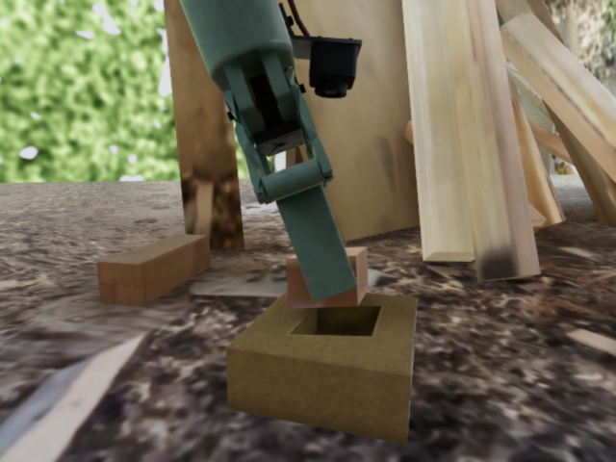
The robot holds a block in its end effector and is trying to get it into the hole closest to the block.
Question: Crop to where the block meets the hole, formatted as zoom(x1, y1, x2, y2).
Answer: zoom(250, 230, 410, 390)
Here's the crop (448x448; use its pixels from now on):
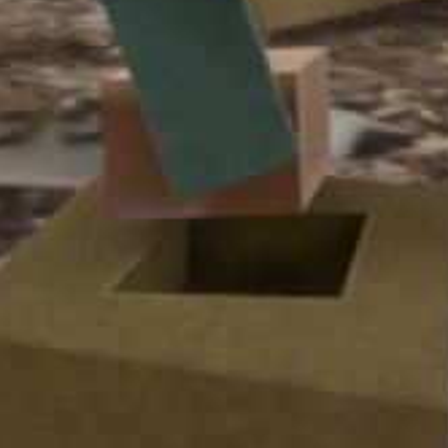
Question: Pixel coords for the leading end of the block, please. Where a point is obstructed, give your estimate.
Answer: [227, 191]
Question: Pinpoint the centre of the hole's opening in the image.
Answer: [249, 249]
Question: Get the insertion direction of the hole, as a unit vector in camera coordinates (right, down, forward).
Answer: [-0.01, 0.98, 0.18]
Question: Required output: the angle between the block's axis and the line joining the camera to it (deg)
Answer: 76
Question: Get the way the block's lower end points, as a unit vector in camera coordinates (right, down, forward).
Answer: [0.04, 1.00, 0.08]
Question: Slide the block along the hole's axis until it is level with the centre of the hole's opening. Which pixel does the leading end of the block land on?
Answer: [227, 213]
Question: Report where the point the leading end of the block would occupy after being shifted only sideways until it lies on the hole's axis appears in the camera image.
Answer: [250, 225]
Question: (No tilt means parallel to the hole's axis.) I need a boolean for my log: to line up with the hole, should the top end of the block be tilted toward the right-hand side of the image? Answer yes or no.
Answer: yes
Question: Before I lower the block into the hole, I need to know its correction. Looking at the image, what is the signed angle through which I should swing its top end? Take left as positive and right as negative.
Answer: -3°
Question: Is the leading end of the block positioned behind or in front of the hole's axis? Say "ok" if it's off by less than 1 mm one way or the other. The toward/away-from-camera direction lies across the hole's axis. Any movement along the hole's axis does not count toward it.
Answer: behind
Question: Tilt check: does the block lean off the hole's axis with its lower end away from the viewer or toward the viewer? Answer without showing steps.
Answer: toward
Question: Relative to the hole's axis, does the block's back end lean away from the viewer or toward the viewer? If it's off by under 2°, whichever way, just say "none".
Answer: away
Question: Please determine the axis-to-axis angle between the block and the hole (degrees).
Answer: 7
